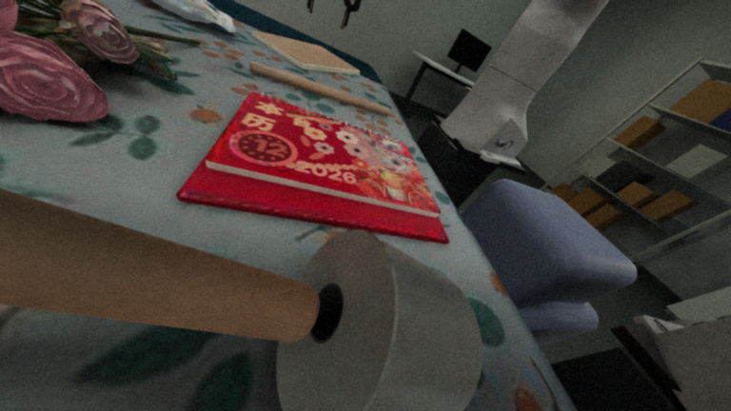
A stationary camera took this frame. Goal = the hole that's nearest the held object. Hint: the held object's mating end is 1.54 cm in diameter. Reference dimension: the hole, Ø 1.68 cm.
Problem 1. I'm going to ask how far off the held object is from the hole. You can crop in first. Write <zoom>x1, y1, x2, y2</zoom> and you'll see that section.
<zoom>100, 111, 400, 411</zoom>
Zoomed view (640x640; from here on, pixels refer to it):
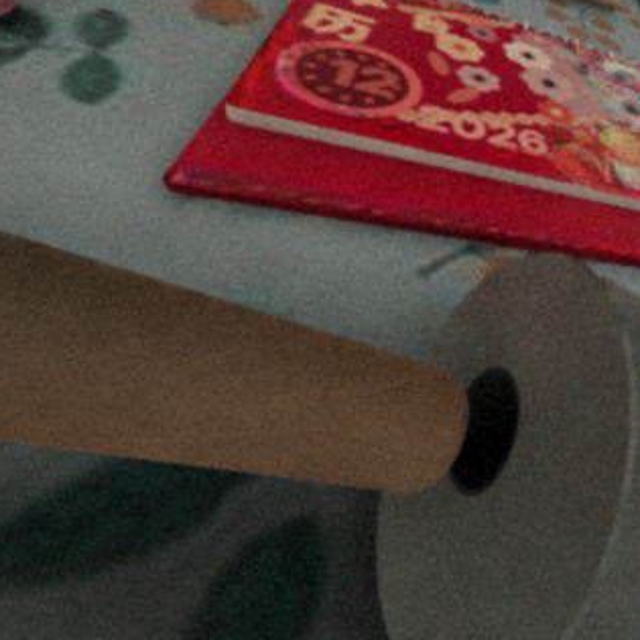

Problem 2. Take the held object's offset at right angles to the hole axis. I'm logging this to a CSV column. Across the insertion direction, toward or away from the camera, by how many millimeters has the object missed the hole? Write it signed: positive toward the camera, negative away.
3.9

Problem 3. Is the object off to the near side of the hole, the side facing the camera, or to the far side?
near

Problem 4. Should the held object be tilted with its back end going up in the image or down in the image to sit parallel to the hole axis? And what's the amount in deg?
0°

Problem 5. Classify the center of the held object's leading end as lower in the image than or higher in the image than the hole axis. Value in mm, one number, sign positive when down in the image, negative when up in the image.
1.6

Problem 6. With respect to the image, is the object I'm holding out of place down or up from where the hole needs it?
down

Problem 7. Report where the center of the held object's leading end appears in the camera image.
(451, 432)

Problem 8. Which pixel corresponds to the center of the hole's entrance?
(481, 427)

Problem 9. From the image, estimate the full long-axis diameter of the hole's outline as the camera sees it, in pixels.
121 px

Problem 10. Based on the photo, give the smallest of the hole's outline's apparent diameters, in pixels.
60 px

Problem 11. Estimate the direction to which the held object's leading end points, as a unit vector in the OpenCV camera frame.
[0.70, 0.46, 0.54]

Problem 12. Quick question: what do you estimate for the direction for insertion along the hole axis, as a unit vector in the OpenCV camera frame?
[0.70, 0.47, 0.54]

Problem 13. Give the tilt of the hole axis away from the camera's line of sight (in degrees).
56°

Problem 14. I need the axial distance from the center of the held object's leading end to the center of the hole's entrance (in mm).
7.4 mm

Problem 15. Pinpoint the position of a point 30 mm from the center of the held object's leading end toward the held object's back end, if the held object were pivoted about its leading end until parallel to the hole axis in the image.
(214, 377)

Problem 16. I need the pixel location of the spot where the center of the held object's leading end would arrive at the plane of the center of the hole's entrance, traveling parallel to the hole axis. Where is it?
(492, 441)

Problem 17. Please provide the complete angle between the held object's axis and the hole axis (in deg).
1°
